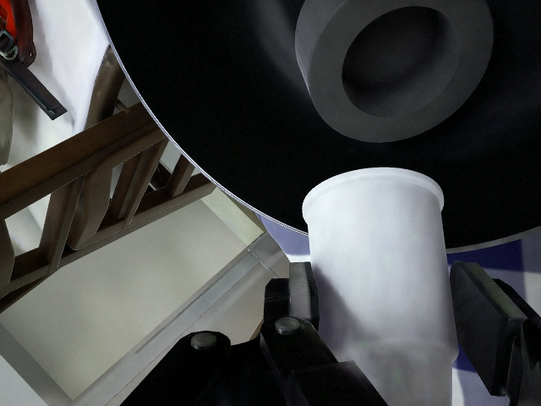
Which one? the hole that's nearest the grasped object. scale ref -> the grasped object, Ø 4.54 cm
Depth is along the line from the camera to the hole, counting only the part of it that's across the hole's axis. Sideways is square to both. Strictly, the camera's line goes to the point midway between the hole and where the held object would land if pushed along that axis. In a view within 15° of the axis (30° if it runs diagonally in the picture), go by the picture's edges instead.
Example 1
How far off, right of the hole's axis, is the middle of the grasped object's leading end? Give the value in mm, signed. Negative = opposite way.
-33
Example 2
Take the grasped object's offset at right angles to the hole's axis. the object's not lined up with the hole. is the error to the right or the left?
to the left
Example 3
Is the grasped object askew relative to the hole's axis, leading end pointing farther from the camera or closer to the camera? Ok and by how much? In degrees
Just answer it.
closer, 12 degrees
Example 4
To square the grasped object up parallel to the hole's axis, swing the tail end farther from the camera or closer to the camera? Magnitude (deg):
closer, 12 degrees
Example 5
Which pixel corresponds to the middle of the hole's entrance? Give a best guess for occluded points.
(401, 65)
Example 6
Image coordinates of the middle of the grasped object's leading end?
(371, 204)
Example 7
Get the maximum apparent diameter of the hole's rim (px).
128 px
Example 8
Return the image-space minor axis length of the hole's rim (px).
99 px
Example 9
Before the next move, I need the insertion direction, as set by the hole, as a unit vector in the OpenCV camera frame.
[-0.14, -0.67, 0.73]
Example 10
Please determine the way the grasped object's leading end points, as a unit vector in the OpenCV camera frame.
[0.00, -0.87, 0.50]
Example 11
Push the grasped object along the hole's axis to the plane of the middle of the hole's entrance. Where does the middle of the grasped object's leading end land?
(324, 92)
